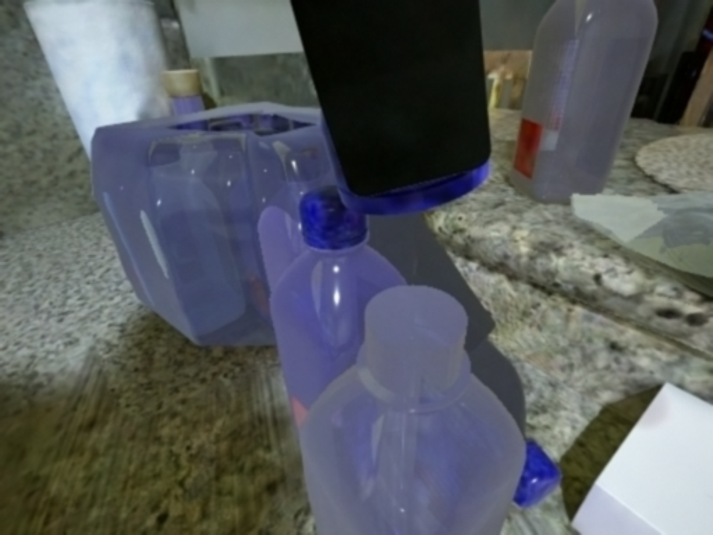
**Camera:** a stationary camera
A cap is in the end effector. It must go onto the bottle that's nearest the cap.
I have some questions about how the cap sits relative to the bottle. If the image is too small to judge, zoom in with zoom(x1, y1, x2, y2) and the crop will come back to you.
zoom(270, 40, 630, 400)
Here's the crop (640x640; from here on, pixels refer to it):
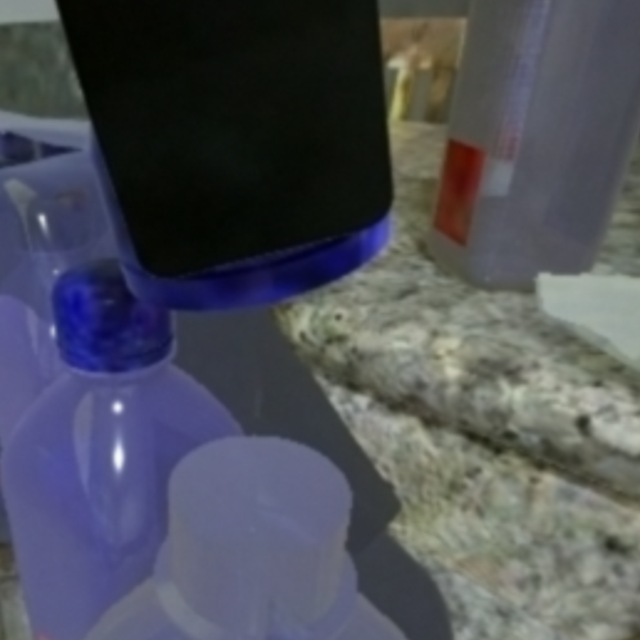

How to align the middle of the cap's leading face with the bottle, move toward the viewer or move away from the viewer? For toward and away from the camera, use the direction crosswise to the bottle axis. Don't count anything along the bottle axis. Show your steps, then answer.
Leading end at x=252, y=248, bottle at x=258, y=486
Gap along the axis ≈ 34.5 mm
Pushed straight on, it lands at x=243, y=480
Its miss has a component of 5.5 px away from the viewer
Scale that way ≈ 4.37 px/mm
Offset = 5.5 / 4.37 = 1.3 mm
Answer: Toward

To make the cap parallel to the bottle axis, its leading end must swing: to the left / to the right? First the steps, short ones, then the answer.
Leading end at x=252, y=248
10 mm back along its center line: x=236, y=162
If it were straight, that would be at x=256, y=159
The difference has a component of 19.5 px to the left
At about 9.26 px/mm, that's 19.5 / 9.26 = 2.1 mm
Its top leans asin(2.1 / 10) = 12° that way, so its leading end points to the right
Answer: Left

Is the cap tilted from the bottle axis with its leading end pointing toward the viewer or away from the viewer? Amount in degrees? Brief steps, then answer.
If it were straight, the cap would be seen about 72° from end-on
It's seen about 69° from end-on
Its top leans 72 - 69 = 3° toward the viewer, so its leading end points away from the viewer
Answer: 3° away

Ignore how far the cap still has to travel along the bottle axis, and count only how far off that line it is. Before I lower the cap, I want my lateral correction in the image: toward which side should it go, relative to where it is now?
The right.

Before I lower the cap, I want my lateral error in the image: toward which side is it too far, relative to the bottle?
The left.
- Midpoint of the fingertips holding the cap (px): x=242, y=195
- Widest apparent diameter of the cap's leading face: 270 px
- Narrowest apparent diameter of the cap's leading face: 97 px
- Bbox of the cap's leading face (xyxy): [128, 199, 392, 311]
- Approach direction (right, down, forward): [0.04, 0.85, 0.53]
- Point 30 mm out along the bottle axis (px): x=269, y=289
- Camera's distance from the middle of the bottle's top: 9.4 cm
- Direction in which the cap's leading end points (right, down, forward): [0.26, 0.81, 0.52]
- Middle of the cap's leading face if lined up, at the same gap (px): x=271, y=252
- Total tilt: 13°
